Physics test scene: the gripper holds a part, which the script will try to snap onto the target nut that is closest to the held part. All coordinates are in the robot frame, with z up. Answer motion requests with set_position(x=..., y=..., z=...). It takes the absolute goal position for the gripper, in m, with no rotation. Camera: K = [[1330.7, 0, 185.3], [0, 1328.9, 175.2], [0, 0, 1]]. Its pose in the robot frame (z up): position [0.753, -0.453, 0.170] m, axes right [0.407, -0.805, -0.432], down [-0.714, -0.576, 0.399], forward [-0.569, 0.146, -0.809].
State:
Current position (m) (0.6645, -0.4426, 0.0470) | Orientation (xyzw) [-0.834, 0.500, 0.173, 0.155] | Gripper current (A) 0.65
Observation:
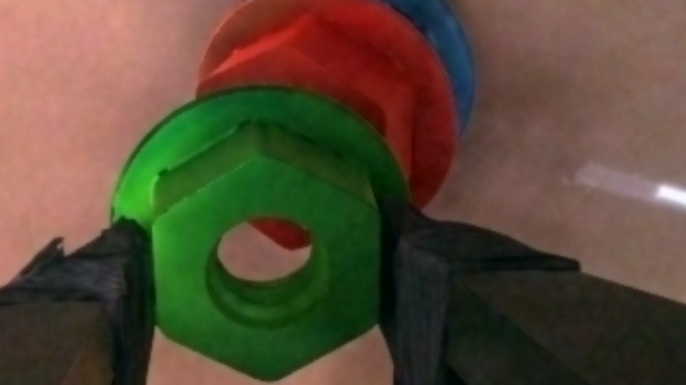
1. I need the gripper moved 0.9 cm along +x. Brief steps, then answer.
Now at (0.6645, -0.4426, 0.0470)
Move by (0.0090, 0.0000, 0.0000)
x: 0.6645 + 0.0090 = 0.6735
y: -0.4426 + 0.0000 = -0.4426
z: 0.0470 + 0.0000 = 0.0470
Final answer: set_position(x=0.6735, y=-0.4426, z=0.0470)
